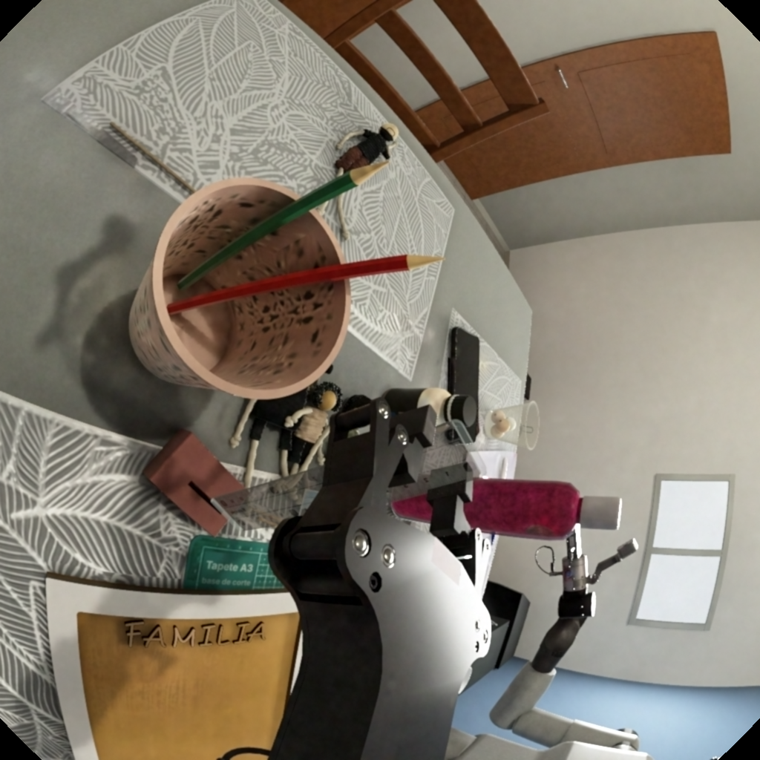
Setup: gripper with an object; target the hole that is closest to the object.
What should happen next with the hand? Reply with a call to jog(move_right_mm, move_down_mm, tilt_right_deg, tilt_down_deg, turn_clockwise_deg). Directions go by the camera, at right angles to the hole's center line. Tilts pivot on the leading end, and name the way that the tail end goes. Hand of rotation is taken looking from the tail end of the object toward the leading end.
jog(-11.1, -12.9, -12, 21, -8)
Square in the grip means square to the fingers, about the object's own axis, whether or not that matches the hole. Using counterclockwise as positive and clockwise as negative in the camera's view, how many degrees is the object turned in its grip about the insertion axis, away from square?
-8°
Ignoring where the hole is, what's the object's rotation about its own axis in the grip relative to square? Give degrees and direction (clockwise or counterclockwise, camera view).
8° clockwise
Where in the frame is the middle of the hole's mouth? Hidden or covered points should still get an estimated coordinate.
[206, 498]
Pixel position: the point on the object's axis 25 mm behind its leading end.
[246, 511]
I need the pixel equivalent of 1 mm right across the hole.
1.4
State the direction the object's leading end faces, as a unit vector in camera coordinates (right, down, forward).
[-0.82, 0.37, 0.43]
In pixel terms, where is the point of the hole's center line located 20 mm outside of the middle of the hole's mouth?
[217, 506]
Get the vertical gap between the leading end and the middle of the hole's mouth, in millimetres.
3 mm
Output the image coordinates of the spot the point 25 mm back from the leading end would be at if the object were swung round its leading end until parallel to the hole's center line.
[241, 527]
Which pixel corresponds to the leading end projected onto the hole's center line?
[207, 499]
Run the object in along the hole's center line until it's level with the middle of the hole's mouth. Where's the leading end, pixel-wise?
[223, 514]
